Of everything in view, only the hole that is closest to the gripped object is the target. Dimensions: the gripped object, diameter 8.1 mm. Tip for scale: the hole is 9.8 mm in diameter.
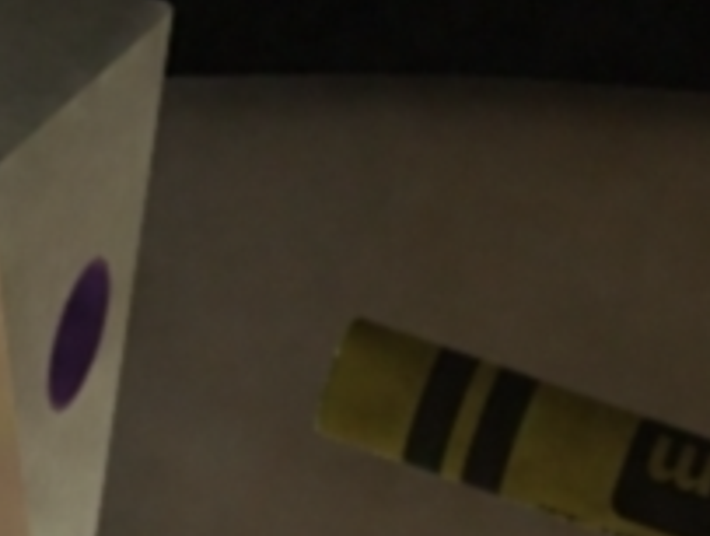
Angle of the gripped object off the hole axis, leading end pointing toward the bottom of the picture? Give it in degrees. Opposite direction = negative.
-3
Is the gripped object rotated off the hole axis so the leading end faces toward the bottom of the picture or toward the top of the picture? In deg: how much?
3 degrees up
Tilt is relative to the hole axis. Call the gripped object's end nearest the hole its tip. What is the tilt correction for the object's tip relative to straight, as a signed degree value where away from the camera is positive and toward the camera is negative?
+8°
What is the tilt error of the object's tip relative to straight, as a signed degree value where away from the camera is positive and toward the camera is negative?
-8°
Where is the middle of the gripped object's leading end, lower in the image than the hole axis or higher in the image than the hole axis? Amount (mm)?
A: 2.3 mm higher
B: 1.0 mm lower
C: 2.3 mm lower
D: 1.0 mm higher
A
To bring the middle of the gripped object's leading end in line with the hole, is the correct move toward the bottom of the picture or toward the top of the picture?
down
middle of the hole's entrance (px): (79, 334)
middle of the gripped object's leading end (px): (335, 373)
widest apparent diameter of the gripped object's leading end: 124 px
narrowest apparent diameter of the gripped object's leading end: 13 px
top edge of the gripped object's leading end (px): (355, 314)
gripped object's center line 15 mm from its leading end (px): (553, 449)
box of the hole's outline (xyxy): [50, 263, 107, 405]
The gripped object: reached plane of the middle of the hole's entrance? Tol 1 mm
no
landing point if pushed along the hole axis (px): (96, 304)
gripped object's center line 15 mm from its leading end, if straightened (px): (553, 436)
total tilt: 9 degrees
